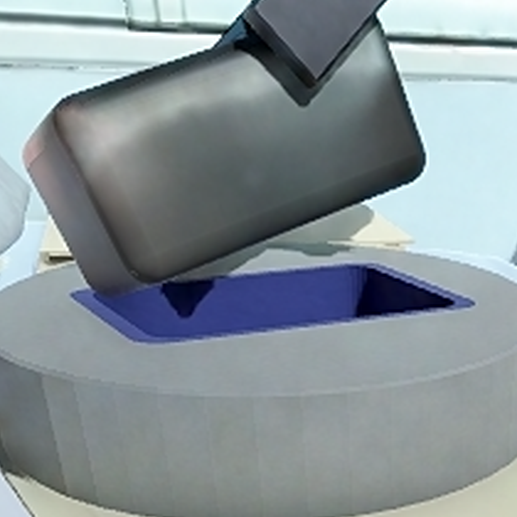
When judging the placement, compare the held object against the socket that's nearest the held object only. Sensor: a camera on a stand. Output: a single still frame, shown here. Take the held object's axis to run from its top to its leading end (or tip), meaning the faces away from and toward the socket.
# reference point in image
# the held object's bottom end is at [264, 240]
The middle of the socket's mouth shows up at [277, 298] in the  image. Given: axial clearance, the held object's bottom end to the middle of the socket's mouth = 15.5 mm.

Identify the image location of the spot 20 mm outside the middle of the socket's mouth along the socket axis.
[270, 220]
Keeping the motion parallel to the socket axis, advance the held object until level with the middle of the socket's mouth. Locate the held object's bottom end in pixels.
[269, 301]
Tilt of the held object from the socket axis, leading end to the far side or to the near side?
near side
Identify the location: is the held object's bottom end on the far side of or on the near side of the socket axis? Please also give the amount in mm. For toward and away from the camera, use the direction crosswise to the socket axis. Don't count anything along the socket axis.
Hard to tell from this view: probably between 11.0 mm to the near side and 0.0 mm. I'd look again from closer, or from another side.
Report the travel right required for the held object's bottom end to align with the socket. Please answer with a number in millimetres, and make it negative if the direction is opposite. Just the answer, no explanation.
+2.0
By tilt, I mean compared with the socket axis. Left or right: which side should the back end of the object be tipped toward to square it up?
Right
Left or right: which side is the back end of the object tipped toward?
Left
